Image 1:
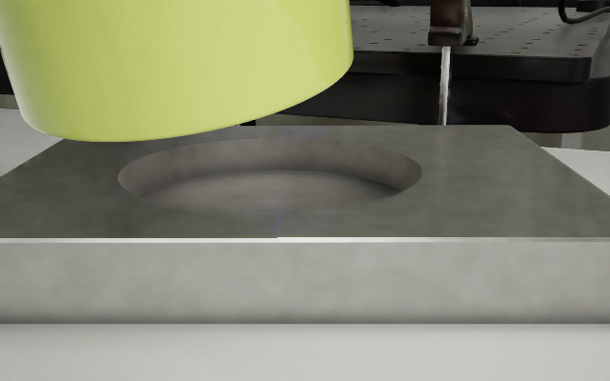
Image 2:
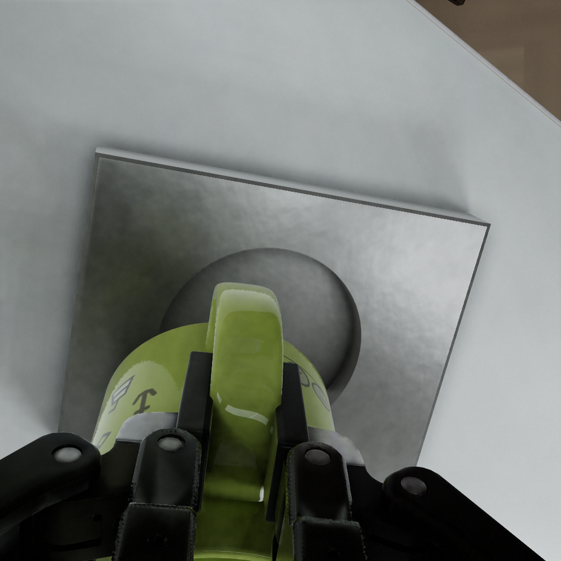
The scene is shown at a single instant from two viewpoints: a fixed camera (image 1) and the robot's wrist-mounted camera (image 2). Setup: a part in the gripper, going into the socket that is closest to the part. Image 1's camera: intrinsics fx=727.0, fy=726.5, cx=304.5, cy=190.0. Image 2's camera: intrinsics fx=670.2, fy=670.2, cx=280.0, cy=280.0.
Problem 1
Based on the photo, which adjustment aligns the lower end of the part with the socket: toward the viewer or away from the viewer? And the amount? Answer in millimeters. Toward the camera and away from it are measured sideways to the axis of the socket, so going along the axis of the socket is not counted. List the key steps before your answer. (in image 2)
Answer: Image 2: leading end at (217, 416), socket at (261, 348)
Image 1: leading end at (190, 75), socket at (271, 167)
Let g be the gap along the axis, d the offset away from image 2's camera, and s the offset to the right in image 2
s ≈ -25.0 mm
In image 2 it looks 16.0 mm out along the axis: 0.45 g + 0.89 d + 0.09 s = 16.0
In image 1 it looks 23.7 mm out along the axis: 0.97 g - 0.22 d + 0.1 s = 23.7
Solving: g = 28.4 mm, d = 6.1 mm
So: Toward, 6.1 mm

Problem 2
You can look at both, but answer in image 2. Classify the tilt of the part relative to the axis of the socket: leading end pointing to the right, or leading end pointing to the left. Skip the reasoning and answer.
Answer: Right

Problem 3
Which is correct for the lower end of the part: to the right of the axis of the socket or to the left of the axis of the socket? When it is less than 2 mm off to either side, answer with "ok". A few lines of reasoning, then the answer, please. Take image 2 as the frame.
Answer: Leading end at (217, 416), socket at (261, 348)
Gap along the axis ≈ 28.4 mm
Pushed straight in, it lands at (208, 381)
Its miss has a component of 61.0 px to the left
Scale that way ≈ 2.44 px/mm
Offset = 61.0 / 2.44 = 25.0 mm
So: Left

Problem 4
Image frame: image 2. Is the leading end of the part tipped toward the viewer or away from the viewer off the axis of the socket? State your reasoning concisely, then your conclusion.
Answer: Leading end at (217, 416)
50 mm back along its center line: (213, 523)
If it were straight, that would be at (238, 499)
The difference has a component of 15.9 px away from the viewer
At about 2.68 px/mm, that's 15.9 / 2.68 = 5.9 mm
Its back end leans asin(5.9 / 50) = 7° that way, so its leading end points toward the viewer
So: Toward

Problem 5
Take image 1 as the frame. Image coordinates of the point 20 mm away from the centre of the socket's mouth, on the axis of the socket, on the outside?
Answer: (270, 98)

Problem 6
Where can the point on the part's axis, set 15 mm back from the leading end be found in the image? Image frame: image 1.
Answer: (178, 17)

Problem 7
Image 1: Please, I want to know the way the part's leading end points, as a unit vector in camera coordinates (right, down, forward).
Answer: [0.13, 0.88, 0.45]

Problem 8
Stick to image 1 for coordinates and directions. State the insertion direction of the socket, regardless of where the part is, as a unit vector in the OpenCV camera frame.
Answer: [0.01, 0.96, 0.27]

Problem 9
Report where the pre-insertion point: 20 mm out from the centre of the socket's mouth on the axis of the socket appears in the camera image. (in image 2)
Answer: (271, 369)

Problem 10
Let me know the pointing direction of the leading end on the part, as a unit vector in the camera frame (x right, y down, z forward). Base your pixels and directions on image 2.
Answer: [-0.05, -0.48, 0.88]

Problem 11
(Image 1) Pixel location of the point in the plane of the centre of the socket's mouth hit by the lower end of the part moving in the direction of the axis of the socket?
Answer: (195, 183)

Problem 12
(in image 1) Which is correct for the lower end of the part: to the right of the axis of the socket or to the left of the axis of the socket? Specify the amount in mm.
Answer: Left, 20.9 mm
